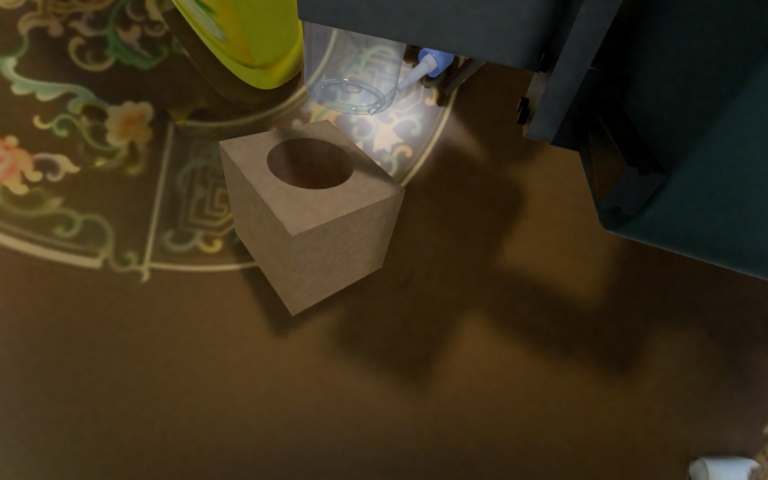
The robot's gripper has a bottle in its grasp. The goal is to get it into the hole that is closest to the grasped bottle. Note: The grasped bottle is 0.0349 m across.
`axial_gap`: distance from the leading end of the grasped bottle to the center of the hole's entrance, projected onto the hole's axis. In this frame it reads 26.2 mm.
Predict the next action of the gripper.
Tilt the bottle's tail end 3 degrees towards the camera, pivoting on its leading end. Shift the bottle 13 mm left and 9 mm towards the camera. Then guide it straight in.
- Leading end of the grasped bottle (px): (349, 97)
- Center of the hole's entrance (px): (311, 161)
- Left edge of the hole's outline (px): (267, 156)
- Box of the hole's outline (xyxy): [266, 138, 353, 189]
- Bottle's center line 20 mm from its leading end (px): (355, 39)
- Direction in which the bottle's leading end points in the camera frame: [-0.18, 0.70, 0.69]
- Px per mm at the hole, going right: 2.4
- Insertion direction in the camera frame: [-0.20, 0.66, 0.73]
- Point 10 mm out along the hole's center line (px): (312, 141)
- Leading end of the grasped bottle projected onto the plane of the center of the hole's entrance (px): (342, 153)
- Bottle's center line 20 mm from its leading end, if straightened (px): (356, 41)
